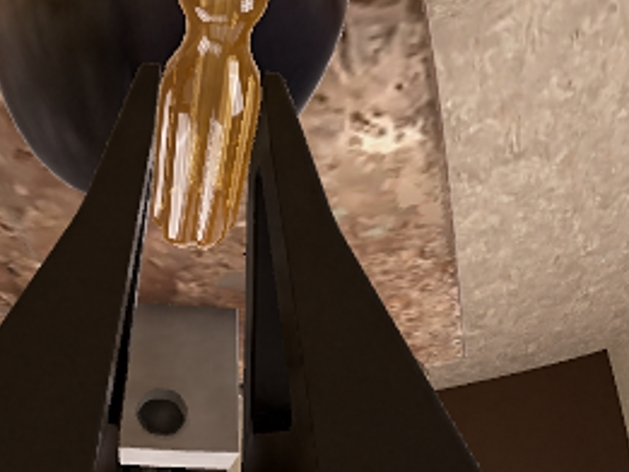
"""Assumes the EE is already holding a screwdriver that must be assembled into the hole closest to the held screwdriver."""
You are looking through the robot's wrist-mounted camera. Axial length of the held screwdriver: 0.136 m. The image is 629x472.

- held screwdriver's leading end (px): x=192, y=225
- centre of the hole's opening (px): x=161, y=411
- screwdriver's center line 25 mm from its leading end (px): x=202, y=147
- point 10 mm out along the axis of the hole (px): x=163, y=404
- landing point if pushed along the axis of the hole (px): x=162, y=408
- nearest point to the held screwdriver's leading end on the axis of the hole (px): x=192, y=231
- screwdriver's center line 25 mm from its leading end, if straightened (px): x=204, y=155
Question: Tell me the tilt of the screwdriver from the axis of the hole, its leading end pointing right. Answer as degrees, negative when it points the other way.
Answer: 1
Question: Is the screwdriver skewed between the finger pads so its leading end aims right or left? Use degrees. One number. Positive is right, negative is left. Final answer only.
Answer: 0
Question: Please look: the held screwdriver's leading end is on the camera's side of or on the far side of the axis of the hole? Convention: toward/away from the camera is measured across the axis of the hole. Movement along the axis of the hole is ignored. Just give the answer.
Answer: far side
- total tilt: 4°
